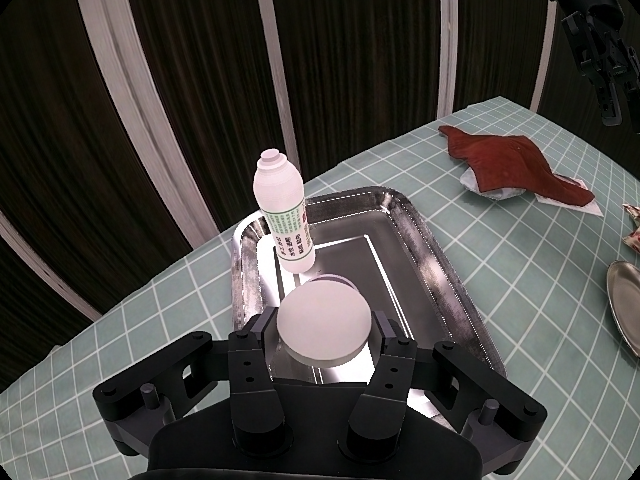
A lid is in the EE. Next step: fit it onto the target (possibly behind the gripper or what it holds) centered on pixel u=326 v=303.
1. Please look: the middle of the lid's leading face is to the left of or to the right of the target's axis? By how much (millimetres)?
Left, 4.4 mm
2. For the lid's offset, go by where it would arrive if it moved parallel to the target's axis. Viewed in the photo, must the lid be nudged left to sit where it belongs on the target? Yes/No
No
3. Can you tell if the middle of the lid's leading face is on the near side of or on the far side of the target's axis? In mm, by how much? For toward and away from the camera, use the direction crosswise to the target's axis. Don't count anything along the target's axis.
Near side, 19.9 mm
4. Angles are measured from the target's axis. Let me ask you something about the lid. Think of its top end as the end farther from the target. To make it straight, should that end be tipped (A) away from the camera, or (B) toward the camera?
B
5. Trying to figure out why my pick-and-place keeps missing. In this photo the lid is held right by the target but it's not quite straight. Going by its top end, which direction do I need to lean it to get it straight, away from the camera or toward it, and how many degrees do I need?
Toward the camera, 7°
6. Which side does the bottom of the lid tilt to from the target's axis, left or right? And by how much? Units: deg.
Left, 7 deg
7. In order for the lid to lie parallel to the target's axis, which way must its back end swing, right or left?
Left
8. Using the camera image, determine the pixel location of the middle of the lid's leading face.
(324, 326)
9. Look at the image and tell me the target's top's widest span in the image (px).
70 px
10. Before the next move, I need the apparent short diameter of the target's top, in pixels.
61 px
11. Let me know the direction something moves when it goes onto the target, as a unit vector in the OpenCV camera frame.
[0.10, 0.65, 0.75]
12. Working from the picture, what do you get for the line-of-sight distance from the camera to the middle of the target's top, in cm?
17.6 cm
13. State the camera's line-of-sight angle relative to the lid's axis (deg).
30 deg
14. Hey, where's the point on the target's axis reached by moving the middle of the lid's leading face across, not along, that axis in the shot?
(325, 296)
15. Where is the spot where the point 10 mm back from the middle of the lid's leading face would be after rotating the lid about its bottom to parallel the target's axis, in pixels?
(322, 319)
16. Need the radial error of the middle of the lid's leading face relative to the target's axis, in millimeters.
20.4 mm
